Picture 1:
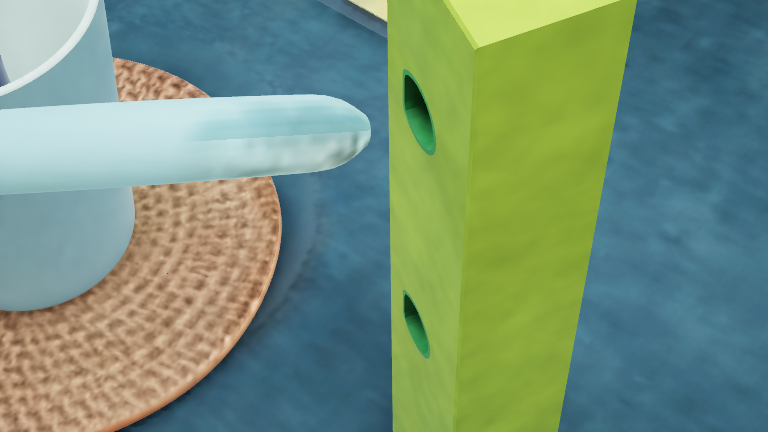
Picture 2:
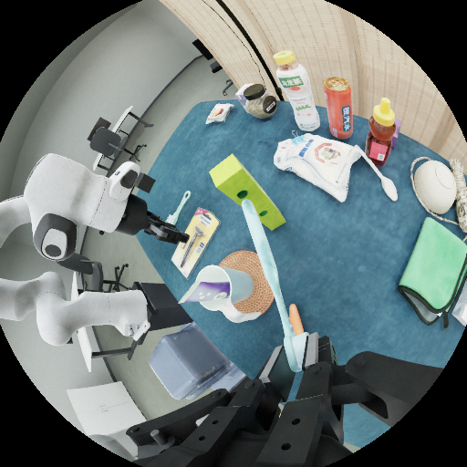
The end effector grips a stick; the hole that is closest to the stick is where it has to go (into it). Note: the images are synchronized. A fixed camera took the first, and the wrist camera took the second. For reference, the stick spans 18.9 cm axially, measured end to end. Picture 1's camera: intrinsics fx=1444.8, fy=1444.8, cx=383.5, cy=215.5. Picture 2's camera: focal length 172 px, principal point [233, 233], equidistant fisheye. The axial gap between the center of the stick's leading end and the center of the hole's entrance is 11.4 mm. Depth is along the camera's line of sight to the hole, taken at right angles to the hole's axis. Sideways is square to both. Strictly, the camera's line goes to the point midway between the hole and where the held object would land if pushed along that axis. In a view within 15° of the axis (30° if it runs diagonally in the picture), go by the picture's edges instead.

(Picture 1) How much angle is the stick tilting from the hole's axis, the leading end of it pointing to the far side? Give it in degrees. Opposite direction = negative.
18
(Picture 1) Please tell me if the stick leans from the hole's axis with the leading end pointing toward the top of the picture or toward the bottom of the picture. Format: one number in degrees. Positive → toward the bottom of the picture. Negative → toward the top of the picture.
13
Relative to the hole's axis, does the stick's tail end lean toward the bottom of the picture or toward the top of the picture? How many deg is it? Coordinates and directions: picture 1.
13° up
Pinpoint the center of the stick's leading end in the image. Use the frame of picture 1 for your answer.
[362, 130]
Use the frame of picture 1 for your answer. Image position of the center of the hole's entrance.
[417, 112]
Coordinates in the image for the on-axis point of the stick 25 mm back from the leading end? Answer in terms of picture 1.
[244, 137]
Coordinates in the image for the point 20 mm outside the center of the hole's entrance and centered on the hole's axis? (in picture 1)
[320, 145]
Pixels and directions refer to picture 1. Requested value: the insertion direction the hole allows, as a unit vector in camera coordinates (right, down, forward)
[0.92, -0.33, 0.23]
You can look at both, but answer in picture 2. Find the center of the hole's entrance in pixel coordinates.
[242, 194]
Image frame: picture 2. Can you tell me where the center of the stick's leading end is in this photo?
[245, 201]
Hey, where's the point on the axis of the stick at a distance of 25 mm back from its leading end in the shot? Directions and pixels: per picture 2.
[249, 212]
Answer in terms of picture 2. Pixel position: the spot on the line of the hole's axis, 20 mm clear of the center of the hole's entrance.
[248, 206]
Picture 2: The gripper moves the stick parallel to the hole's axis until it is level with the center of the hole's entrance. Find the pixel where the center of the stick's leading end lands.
[242, 194]
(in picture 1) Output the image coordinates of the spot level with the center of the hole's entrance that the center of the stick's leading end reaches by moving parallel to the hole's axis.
[416, 111]
